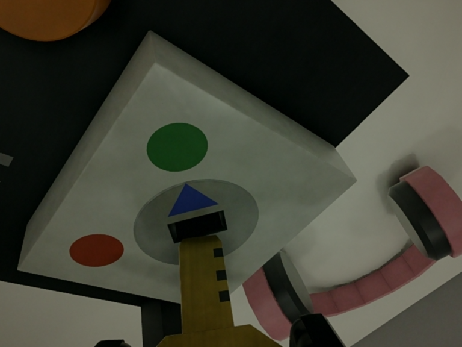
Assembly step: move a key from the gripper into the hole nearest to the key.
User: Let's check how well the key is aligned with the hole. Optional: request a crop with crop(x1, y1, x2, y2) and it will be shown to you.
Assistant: crop(110, 147, 310, 347)
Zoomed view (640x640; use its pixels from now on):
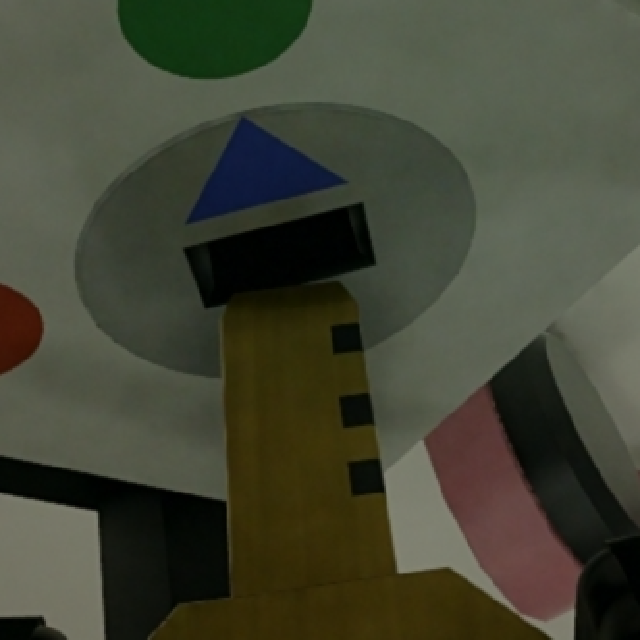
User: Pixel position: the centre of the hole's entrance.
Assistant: (282, 256)
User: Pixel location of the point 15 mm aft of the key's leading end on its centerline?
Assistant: (304, 471)
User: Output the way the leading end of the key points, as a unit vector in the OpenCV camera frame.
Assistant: [-0.14, -0.65, 0.75]
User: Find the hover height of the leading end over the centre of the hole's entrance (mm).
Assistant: 1.4
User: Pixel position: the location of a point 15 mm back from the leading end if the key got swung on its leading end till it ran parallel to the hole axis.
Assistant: (323, 469)
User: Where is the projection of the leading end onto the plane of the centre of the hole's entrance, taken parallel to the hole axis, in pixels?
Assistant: (284, 279)
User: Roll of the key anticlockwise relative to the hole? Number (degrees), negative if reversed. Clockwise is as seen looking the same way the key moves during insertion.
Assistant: -6.2
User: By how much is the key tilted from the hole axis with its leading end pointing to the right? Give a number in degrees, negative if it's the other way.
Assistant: 4.8
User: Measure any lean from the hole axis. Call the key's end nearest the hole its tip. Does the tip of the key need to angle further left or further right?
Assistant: Further left
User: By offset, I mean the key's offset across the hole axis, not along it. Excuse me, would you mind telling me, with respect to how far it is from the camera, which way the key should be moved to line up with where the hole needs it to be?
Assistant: Nearer the camera
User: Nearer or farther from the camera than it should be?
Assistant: farther
